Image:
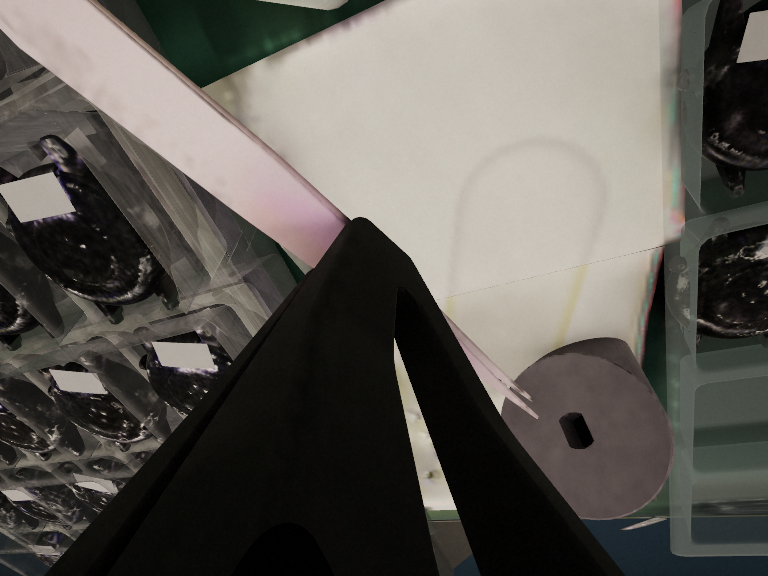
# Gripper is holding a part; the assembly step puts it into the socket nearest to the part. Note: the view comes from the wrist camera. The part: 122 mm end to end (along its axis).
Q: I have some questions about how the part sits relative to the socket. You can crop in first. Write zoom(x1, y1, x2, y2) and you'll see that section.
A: zoom(470, 340, 620, 490)
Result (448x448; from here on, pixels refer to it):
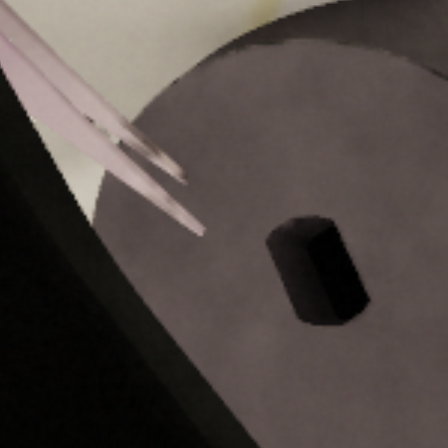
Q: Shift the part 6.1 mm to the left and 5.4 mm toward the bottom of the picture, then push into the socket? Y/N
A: No. That move goes the wrong way. Swing the part's back end 9 degrees to the right and 19 degrees toward the bottom of the picture, pivoting on its leading end. Shift the part 6.1 mm to the right and 5.4 mm toward the bottom of the picture. Then slide it straight in.
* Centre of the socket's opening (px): (316, 270)
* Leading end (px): (192, 204)
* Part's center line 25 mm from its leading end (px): (38, 80)
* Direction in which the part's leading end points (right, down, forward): [0.68, 0.54, 0.50]
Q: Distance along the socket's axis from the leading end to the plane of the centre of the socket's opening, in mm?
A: Unclear when looking along the axis: probably 9 to 23 mm. A look from the side would settle it.
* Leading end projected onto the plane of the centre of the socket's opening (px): (240, 214)
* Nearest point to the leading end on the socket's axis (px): (274, 267)
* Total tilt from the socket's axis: 21 degrees
